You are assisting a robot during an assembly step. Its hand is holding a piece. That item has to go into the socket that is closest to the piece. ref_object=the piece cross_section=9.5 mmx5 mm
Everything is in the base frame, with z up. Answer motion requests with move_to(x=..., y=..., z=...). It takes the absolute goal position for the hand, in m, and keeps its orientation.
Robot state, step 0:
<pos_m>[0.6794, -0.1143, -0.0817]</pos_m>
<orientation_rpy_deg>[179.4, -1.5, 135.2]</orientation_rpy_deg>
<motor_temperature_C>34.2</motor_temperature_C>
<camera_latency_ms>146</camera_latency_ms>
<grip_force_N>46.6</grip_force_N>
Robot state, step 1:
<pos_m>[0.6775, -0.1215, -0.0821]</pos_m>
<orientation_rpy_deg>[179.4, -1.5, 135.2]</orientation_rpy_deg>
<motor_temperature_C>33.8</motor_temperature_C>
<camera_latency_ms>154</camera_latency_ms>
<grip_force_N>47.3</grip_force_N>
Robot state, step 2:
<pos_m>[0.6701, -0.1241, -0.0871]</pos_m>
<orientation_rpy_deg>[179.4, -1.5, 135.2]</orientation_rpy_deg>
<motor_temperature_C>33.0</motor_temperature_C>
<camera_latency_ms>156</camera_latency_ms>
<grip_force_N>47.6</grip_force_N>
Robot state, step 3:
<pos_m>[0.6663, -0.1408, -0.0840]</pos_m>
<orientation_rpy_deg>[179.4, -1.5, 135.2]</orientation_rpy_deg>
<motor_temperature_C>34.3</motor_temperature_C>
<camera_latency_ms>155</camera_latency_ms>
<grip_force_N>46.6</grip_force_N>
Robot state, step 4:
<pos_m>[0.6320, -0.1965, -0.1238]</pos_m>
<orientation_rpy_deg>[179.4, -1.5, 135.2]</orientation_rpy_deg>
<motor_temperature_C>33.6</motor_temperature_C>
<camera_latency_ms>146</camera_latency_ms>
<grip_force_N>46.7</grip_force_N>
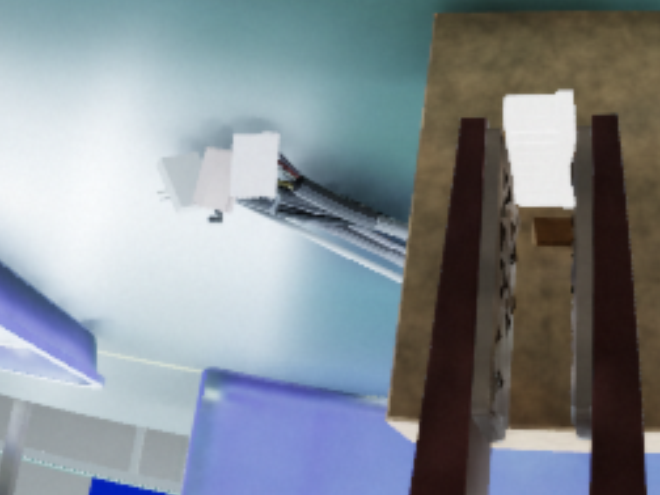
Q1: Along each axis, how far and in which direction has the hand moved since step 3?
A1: [-0.0343, -0.0557, -0.0398]
